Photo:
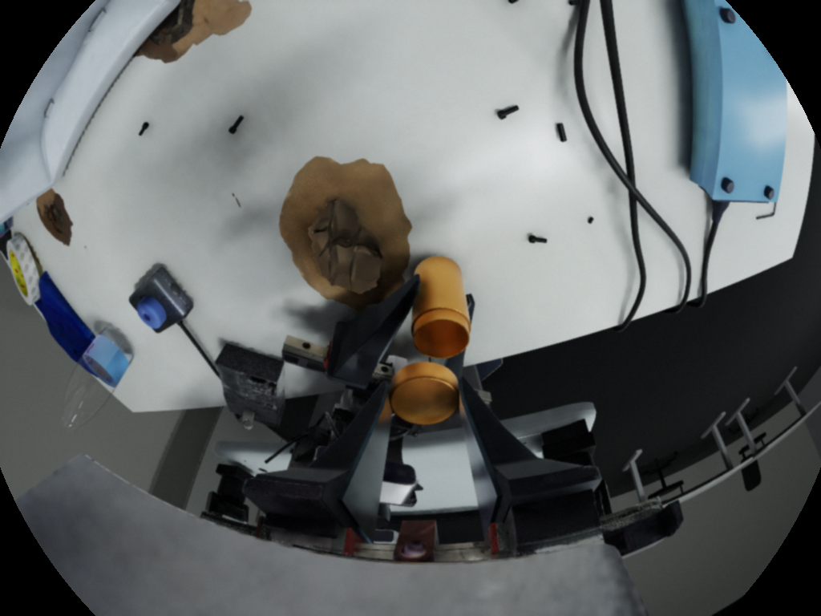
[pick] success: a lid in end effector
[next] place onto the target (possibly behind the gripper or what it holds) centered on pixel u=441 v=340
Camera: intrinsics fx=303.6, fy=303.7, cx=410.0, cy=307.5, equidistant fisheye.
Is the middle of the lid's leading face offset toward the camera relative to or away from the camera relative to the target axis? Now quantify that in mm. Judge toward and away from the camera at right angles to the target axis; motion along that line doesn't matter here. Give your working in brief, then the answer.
Leading end at x=424, y=388, target at x=441, y=340
Gap along the axis ≈ 27.7 mm
Pushed straight on, it lands at x=424, y=346
Its miss has a component of 6.1 px away from the camera
Scale that way ≈ 1.26 px/mm
Offset = 6.1 / 1.26 = 4.8 mm
Answer: 4.8 mm away
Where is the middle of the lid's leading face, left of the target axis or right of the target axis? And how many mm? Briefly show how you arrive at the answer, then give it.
Leading end at x=424, y=388, target at x=441, y=340
Gap along the axis ≈ 27.7 mm
Pushed straight on, it lands at x=424, y=346
Its miss has a component of 16.8 px left
Scale that way ≈ 1.84 px/mm
Offset = 16.8 / 1.84 = 9.1 mm
Answer: 9.1 mm left
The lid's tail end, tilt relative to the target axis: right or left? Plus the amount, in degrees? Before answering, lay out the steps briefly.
Leading end at x=424, y=388
10 mm back along its center line: x=424, y=402
If it were straight, that would be at x=424, y=405
The difference has a component of 0.3 px right
At about 2.15 px/mm, that's 0.3 / 2.15 = 0.1 mm
Its tail end leans asin(0.1 / 10) = 1° that way, so its leading end points left
Answer: 1° right
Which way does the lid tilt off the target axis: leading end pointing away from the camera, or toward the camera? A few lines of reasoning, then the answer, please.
If it were straight, the lid would be seen about 55° from end-on
It's seen about 43° from end-on
Its tail end leans 55 - 43 = 12° toward the camera, so its leading end points away from the camera
Answer: away
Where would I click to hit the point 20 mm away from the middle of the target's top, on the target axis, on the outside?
x=442, y=369
